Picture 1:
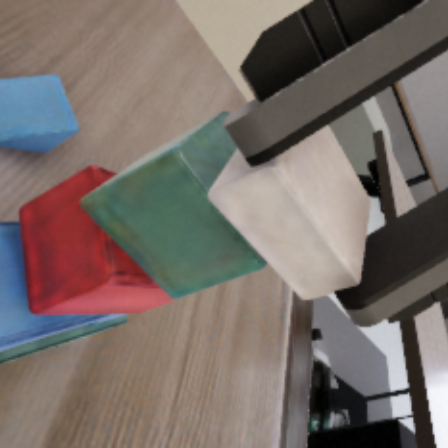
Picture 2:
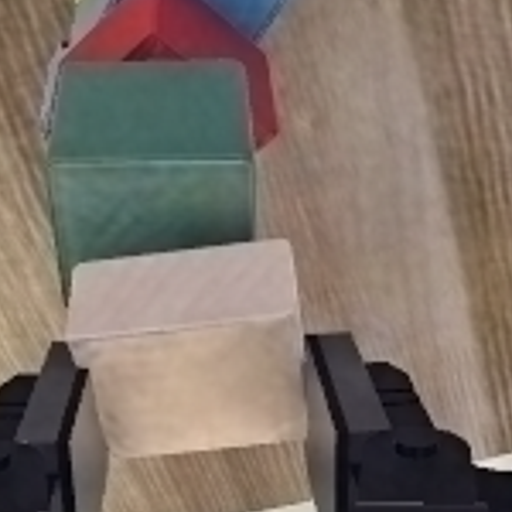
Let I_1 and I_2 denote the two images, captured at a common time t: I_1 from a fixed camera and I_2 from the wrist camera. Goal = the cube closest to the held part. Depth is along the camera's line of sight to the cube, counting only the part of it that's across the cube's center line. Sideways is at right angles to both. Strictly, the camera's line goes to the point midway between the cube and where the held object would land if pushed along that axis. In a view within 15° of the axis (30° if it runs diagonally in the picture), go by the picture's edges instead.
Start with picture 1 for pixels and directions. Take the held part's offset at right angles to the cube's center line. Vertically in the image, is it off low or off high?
Low
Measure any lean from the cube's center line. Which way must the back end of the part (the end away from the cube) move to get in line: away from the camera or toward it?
Away from the camera
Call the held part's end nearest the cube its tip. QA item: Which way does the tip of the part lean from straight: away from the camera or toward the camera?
The tip leans 6° away from the camera.
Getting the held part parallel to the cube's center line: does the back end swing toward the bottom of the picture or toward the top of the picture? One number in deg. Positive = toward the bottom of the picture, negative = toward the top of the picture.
-1
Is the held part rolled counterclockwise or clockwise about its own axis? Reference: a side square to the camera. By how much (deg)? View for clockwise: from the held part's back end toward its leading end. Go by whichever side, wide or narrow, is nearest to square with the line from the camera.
counterclockwise, 28 degrees
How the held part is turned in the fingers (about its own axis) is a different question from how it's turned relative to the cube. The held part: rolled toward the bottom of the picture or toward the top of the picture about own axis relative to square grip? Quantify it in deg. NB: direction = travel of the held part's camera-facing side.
down, 8 degrees
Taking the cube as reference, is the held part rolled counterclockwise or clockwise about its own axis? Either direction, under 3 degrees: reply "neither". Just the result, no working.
counterclockwise
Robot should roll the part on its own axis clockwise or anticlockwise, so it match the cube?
clockwise
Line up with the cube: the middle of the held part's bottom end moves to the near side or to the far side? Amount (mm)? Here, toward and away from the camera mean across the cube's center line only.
far side, 6.3 mm
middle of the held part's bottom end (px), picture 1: (278,211)
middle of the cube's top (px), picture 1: (247,185)
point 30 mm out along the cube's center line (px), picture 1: (362,131)
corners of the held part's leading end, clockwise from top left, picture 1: (252,118), (324,220), (303,303), (202,195)
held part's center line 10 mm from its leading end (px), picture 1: (316,196)
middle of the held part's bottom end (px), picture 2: (195,315)
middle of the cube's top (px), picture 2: (154,241)
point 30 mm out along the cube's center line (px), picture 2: (152,388)
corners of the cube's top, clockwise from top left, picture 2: (42,162), (257,155), (256,311), (63,317)
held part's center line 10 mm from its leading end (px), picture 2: (196,367)
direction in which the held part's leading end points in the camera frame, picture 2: [-0.06, -0.66, 0.75]
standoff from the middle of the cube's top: 7.5 mm
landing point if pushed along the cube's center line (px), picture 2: (194,282)
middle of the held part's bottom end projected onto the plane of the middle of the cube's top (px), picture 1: (250,222)
